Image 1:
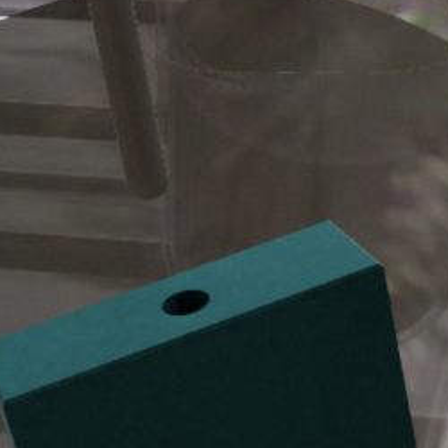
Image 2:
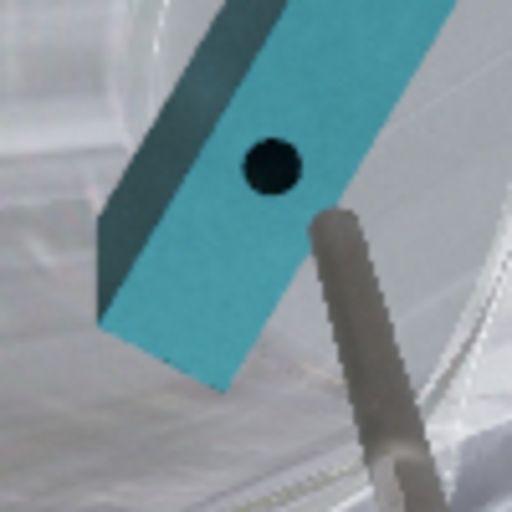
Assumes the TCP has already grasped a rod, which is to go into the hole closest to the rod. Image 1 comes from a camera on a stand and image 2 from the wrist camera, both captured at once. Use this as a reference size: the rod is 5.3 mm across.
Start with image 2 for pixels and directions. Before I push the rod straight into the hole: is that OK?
Not yet. Swing the rod's back end 3.3° up in the image, pivoting on its leading end. Shift the rod 5.3 mm left and 3.6 mm up in the image. Then guide it straight in.
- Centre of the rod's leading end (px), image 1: [151, 198]
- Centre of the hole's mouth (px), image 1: [185, 302]
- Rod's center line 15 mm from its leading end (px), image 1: [128, 87]
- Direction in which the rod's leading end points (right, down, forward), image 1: [0.19, 0.92, 0.35]
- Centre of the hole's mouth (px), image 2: [272, 167]
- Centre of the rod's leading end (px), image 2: [333, 226]
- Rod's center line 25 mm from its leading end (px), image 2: [354, 303]
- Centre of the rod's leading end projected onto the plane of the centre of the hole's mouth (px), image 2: [323, 199]
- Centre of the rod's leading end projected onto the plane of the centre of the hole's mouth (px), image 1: [172, 281]
